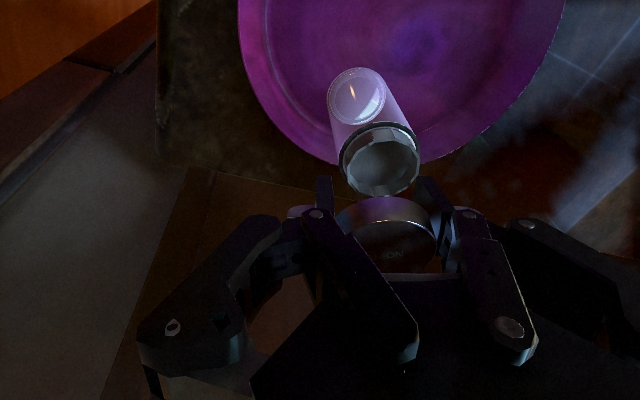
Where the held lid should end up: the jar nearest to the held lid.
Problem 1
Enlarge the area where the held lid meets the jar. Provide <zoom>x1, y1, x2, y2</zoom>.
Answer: <zoom>270, 100, 480, 310</zoom>
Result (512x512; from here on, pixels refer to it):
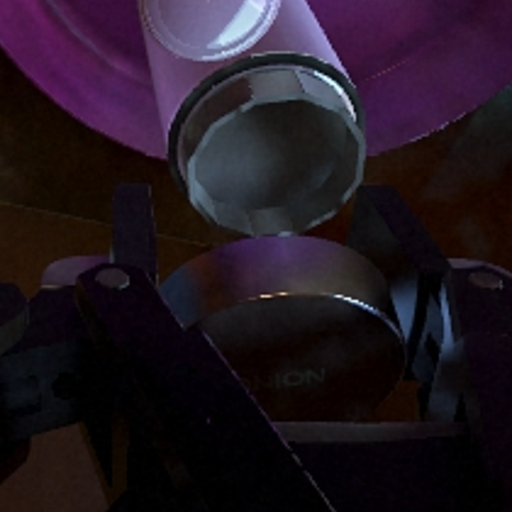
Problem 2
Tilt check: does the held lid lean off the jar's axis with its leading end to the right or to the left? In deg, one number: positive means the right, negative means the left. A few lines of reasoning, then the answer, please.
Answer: Leading end at (265, 320)
10 mm back along its center line: (274, 366)
If it were straight, that would be at (277, 363)
The difference has a component of 4.5 px to the left
At about 5.95 px/mm, that's 4.5 / 5.95 = 0.8 mm
Its tail end leans asin(0.8 / 10) = 5° that way, so its leading end points to the right
Answer: 5
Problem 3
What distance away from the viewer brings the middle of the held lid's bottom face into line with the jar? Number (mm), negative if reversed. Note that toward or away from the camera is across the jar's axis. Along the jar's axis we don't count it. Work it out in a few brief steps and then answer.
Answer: Leading end at (265, 320), jar at (277, 171)
Gap along the axis ≈ 36.0 mm
Pushed straight on, it lands at (231, 197)
Its miss has a component of 10.8 px away from the viewer
Scale that way ≈ 3.74 px/mm
Offset = 10.8 / 3.74 = 2.9 mm
Answer: -2.9
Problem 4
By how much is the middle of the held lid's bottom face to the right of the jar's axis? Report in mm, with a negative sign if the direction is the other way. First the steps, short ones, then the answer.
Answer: Leading end at (265, 320), jar at (277, 171)
Gap along the axis ≈ 36.0 mm
Pushed straight on, it lands at (231, 197)
Its miss has a component of 51.3 px to the left
Scale that way ≈ 4.85 px/mm
Offset = 51.3 / 4.85 = 10.6 mm
Answer: -10.6
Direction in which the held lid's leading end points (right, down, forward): [-0.02, -0.71, 0.70]
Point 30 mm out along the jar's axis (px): (312, 269)
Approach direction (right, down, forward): [-0.07, -0.65, 0.76]
